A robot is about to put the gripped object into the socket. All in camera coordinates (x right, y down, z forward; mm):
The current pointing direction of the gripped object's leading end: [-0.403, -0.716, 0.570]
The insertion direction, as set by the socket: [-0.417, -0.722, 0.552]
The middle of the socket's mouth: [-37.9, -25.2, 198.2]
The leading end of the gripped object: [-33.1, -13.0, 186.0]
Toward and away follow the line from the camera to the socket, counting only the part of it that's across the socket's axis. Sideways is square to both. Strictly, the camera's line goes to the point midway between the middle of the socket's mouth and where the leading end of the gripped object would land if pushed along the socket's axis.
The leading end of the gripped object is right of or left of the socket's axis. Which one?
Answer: Left
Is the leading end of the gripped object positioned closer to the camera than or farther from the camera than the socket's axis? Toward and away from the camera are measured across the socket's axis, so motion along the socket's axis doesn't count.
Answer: Closer
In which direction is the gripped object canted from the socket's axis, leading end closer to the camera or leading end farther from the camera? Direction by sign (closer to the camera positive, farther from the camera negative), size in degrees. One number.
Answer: -1
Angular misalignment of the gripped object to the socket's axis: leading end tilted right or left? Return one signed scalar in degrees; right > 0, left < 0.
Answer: 1
